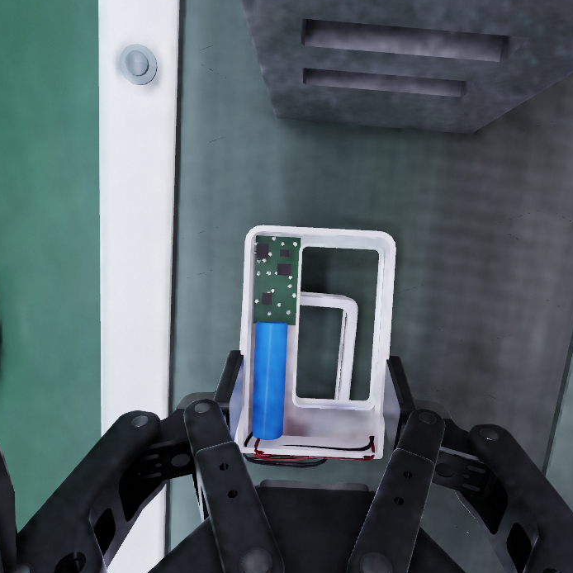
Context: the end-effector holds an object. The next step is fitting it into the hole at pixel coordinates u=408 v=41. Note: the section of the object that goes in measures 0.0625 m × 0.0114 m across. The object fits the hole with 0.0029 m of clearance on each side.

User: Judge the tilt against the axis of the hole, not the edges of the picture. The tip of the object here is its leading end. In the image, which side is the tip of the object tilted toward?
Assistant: Left
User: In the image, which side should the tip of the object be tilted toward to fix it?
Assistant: Right
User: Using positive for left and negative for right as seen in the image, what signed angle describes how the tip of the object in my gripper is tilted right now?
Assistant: 2°
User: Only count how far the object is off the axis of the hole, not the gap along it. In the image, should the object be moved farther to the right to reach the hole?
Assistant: Yes
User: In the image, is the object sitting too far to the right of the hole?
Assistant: No
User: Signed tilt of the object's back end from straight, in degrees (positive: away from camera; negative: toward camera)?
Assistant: -4°
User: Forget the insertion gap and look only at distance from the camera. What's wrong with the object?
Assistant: Too far from the camera.
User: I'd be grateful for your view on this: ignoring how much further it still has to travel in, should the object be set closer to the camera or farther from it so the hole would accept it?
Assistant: closer
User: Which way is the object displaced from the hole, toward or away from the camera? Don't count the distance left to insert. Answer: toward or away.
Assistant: away
